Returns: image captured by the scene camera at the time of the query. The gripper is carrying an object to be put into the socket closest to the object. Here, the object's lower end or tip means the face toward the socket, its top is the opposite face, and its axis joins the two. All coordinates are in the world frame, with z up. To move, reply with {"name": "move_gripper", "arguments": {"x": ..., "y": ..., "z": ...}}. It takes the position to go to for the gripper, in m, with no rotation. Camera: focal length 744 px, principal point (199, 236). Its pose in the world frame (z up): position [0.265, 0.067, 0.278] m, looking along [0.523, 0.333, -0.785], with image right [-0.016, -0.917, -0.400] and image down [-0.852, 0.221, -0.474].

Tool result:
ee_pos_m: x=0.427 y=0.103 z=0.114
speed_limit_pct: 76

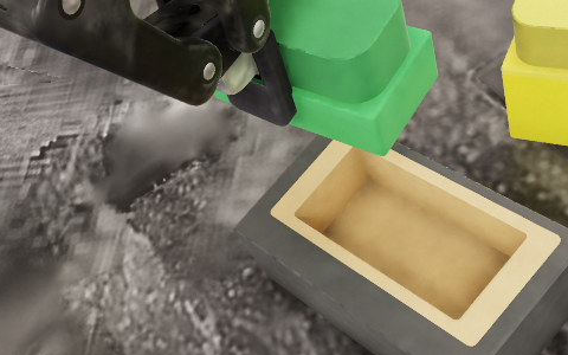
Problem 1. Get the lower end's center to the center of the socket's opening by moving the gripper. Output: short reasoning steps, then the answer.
Now at x=0.427 y=0.103 z=0.114
Move by x=-0.038 y=-0.014 z=-0.027
x: 0.427 - 0.038 = 0.389
y: 0.103 - 0.014 = 0.089
z: 0.114 - 0.027 = 0.087
Answer: {"name": "move_gripper", "arguments": {"x": 0.389, "y": 0.089, "z": 0.087}}
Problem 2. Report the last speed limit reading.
76%
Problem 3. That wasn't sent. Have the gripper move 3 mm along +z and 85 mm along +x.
{"name": "move_gripper", "arguments": {"x": 0.512, "y": 0.103, "z": 0.117}}
